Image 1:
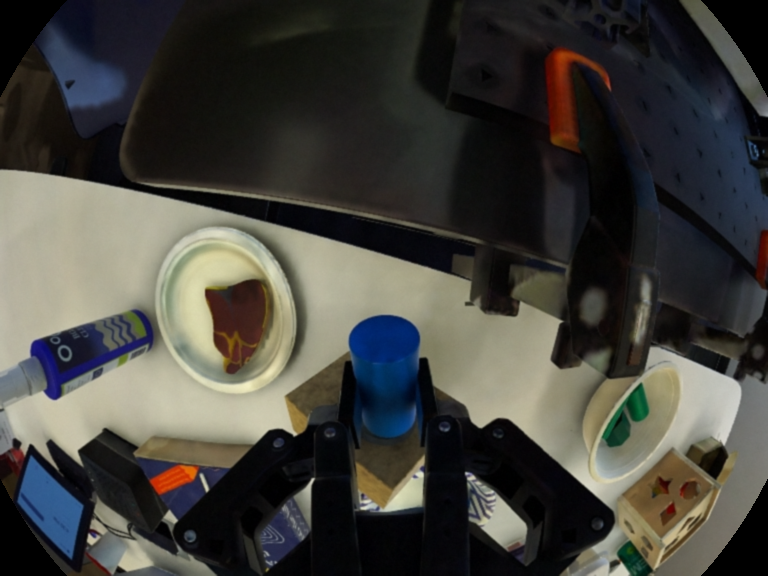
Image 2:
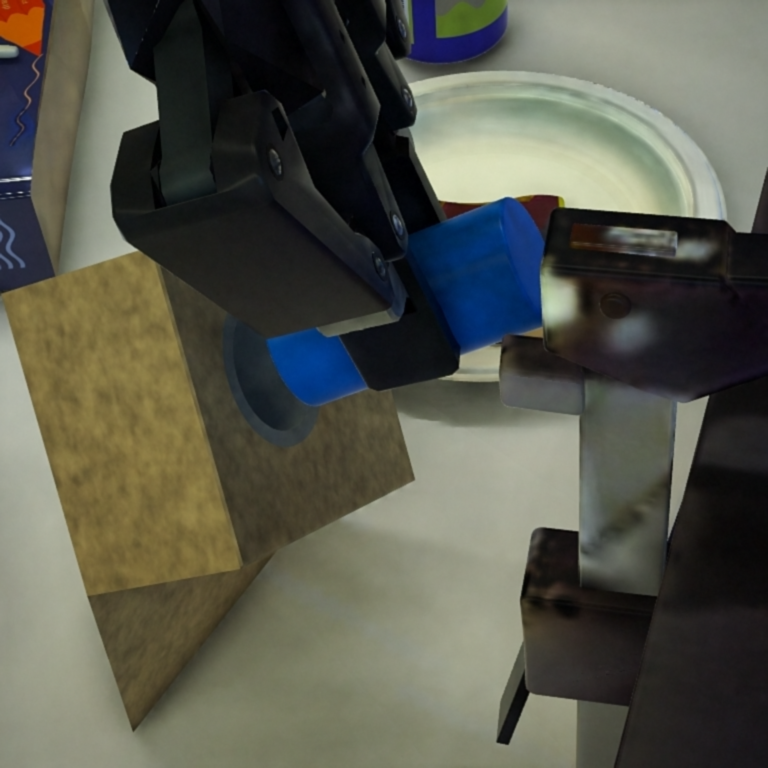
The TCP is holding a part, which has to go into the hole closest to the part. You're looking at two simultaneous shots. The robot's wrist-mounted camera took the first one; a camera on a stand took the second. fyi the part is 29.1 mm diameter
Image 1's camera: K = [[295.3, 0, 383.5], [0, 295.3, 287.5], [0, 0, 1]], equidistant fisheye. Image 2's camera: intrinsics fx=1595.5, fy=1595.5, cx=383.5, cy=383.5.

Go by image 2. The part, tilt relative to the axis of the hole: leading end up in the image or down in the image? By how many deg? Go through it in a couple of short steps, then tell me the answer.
Leading end at (295,347)
50 mm back along its center line: (490,274)
If it were straight, that would be at (486,297)
The difference has a component of 21.8 px up in the image
At about 4.64 px/mm, that's 21.8 / 4.64 = 4.7 mm
Its tail end leans asin(4.7 / 50) = 5° that way, so its leading end points down in the image
Final answer: 5 degrees down
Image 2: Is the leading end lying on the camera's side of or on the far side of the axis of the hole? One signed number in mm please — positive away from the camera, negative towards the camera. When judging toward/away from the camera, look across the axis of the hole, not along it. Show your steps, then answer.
Image 2: leading end at (295,347), hole at (273,365)
Image 1: leading end at (388,415), hole at (383,416)
Let g be the gap along the axis, d the offset away from image 2's camera, and s the offset downward in image 2
s ≈ -2.9 mm
In image 2 it looks 5.9 mm out along the axis: 0.83 g + 0.56 d = 5.9
In image 1 it looks 2.7 mm across the axis (right is positive): -0.86 d + 0.51 s = 2.7
Solving: g = 10.4 mm, d = -4.9 mm
Final answer: -4.9
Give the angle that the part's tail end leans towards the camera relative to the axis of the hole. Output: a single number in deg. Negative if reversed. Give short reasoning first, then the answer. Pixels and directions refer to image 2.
If it were straight, the part would be seen about 57° from end-on
It's seen about 65° from end-on
Its tail end leans 65 - 57 = 8° away from the camera, so its leading end points towards the camera
Final answer: -8
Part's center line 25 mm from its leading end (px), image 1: (387,388)
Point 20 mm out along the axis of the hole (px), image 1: (387,397)
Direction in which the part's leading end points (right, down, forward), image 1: [0.05, 0.83, 0.56]
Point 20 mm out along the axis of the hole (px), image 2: (344,347)
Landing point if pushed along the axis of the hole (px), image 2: (259,356)
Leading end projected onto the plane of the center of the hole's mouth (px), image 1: (386,424)
